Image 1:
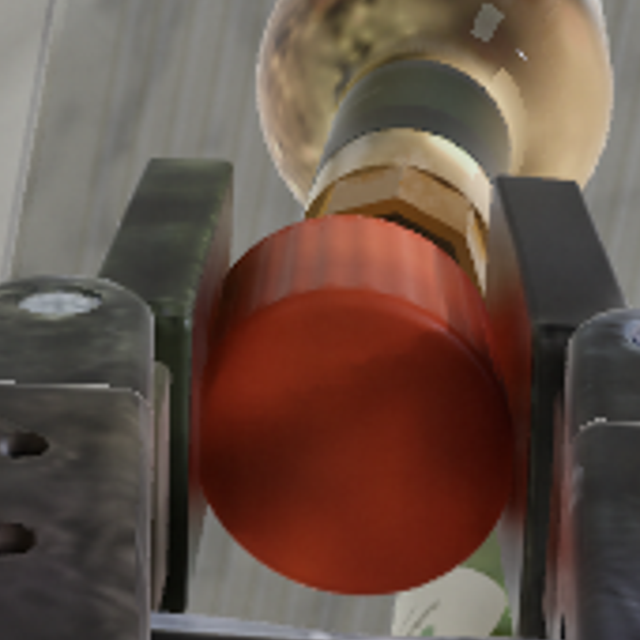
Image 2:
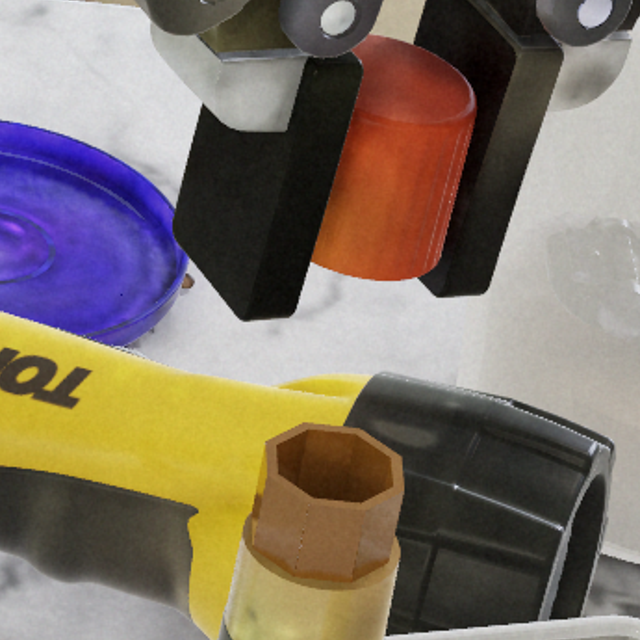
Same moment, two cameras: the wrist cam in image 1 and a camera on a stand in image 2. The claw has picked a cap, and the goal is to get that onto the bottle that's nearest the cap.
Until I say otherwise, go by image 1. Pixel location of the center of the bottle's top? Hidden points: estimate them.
(386, 293)
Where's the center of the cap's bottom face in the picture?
(350, 352)
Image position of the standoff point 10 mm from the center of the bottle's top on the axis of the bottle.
(378, 329)
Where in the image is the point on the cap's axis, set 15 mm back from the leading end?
(353, 434)
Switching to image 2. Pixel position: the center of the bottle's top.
(334, 466)
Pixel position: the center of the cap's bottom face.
(349, 229)
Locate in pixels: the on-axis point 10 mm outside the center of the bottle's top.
(347, 401)
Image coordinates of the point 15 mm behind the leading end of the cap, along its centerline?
(383, 127)
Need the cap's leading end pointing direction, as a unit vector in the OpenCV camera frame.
[-0.28, 0.83, 0.49]
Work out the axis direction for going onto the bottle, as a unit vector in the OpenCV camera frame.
[-0.18, 0.83, 0.52]
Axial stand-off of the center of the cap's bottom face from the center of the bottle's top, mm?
32.2 mm
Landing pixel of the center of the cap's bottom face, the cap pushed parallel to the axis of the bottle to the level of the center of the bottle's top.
(307, 439)
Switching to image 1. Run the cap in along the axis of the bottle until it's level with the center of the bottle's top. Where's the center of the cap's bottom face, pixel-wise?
(381, 231)
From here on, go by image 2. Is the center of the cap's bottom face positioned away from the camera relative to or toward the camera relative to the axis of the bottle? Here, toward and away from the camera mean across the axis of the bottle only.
away
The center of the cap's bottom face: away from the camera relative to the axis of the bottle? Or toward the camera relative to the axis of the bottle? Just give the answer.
away
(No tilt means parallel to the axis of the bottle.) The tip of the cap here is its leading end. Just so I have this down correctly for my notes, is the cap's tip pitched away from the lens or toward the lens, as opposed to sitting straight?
Toward
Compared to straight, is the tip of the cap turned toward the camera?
Yes
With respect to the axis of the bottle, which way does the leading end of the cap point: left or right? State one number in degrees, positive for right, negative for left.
-6
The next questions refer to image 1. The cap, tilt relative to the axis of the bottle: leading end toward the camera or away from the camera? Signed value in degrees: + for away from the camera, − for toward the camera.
-1
